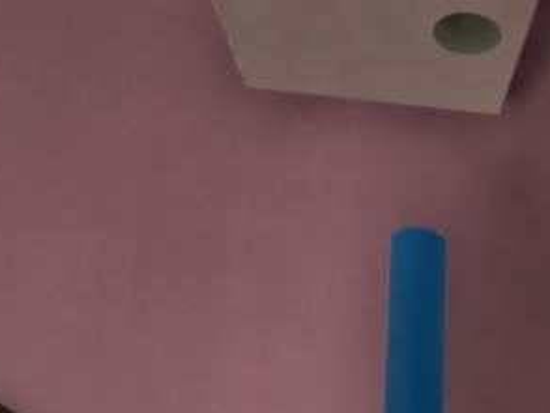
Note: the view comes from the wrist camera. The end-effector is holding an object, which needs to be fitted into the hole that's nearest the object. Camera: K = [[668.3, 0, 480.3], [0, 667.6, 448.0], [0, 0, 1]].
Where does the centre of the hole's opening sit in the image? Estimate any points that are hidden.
(467, 34)

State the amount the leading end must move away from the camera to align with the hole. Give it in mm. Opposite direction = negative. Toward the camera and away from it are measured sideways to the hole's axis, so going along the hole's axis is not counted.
0.4

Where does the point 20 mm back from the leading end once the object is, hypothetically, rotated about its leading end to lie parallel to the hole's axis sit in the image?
(413, 380)

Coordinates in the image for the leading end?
(418, 233)

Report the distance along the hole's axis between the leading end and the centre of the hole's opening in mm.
27.6 mm

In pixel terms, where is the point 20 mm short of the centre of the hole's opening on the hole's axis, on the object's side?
(461, 181)

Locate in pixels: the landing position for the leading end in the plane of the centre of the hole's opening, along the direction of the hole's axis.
(426, 29)

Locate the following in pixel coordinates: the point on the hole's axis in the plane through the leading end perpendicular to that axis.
(459, 236)

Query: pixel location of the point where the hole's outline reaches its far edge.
(465, 54)
